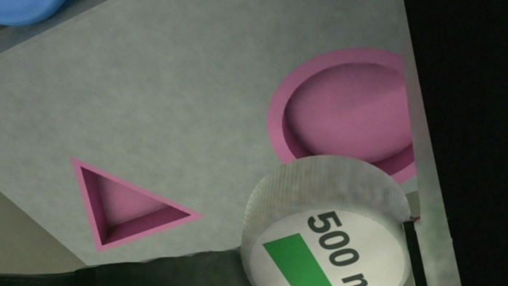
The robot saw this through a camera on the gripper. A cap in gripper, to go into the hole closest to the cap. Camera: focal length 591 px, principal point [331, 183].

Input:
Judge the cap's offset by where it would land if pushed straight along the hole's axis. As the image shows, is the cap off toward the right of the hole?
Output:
No
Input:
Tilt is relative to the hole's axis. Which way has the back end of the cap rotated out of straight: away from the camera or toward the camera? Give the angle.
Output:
Toward the camera, 5°
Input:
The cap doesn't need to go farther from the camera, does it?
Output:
Yes, it does.
